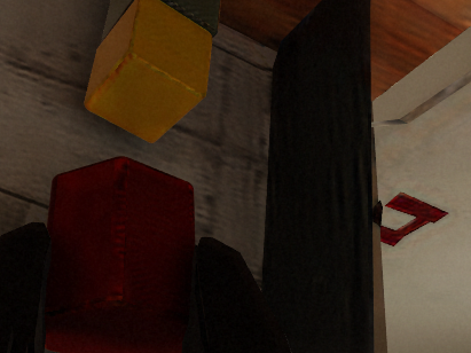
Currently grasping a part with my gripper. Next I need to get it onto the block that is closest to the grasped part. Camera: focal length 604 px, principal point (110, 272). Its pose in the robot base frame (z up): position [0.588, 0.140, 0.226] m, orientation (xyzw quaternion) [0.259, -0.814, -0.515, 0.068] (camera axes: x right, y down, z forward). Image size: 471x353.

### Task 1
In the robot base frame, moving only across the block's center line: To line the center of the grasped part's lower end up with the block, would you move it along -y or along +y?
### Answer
+y

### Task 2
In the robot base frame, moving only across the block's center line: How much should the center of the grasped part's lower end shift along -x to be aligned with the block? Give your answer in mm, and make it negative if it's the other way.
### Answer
3.0

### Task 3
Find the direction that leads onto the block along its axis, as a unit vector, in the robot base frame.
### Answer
[0.00, 0.00, -1.00]

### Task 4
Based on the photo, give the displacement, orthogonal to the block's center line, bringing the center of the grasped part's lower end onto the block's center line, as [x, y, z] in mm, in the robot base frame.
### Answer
[-3.0, 4.2, 0.0]

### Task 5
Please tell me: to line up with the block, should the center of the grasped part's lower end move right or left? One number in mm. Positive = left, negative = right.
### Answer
-0.9

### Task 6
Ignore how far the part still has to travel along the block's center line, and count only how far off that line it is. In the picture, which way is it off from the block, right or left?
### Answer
left

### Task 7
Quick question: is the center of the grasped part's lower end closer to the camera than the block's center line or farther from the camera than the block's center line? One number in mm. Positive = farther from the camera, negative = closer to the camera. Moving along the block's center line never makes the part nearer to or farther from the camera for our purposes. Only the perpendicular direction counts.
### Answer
-5.0

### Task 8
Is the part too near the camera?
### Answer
Yes

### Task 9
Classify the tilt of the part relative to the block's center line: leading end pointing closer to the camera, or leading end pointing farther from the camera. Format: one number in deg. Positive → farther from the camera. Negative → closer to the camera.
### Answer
1

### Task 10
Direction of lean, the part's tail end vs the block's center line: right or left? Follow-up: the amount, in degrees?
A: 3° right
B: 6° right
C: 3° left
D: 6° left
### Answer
B

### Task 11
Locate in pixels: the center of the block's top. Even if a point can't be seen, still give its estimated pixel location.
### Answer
(142, 104)

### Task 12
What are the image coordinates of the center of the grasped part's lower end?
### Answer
(121, 202)

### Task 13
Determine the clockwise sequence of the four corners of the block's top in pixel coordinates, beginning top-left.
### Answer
(128, 53), (205, 98), (153, 146), (82, 109)

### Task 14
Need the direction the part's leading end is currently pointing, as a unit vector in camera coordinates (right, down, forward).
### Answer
[0.04, -0.88, 0.47]

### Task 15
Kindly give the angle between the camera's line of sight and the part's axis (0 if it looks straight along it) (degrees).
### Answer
55

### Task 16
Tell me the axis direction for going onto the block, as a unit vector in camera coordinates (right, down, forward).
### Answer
[0.16, -0.87, 0.46]

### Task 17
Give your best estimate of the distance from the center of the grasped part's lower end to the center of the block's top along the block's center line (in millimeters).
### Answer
41.7

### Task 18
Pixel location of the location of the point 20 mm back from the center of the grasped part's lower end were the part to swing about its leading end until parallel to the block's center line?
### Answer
(110, 264)

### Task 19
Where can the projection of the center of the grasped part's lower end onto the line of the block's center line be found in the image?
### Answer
(122, 212)

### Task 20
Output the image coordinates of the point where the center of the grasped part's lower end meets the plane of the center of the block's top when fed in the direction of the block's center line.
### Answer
(141, 92)

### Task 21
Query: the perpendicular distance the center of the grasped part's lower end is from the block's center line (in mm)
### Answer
5.1
